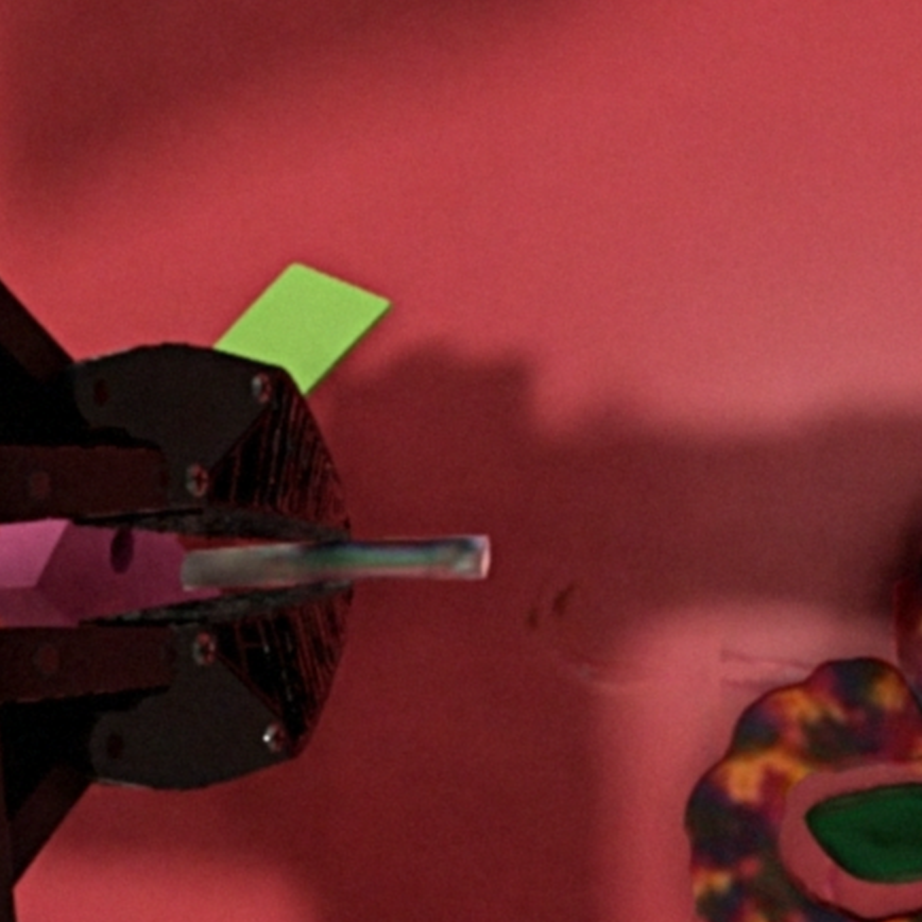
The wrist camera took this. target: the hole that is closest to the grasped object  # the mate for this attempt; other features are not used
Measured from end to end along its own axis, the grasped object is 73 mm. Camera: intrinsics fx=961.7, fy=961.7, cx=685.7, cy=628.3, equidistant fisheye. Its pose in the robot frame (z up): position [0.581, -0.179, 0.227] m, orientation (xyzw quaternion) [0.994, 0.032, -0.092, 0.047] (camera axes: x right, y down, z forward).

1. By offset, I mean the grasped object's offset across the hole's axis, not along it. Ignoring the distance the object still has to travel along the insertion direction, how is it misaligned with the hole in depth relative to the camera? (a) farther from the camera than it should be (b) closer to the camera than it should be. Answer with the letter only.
b
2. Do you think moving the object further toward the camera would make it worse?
Yes
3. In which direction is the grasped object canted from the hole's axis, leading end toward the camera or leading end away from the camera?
toward
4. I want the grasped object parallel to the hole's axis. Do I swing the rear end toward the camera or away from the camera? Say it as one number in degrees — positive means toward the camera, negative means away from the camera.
5
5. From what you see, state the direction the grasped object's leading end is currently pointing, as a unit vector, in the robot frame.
[-0.99, -0.08, 0.09]
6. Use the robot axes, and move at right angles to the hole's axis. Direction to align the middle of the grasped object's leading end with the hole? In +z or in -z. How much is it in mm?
2 mm -z
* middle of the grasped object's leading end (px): (187, 570)
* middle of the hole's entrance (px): (122, 549)
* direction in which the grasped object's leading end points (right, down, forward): [-0.99, 0.02, 0.10]
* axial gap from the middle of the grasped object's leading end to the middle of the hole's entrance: 23 mm
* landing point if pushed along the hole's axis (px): (118, 572)
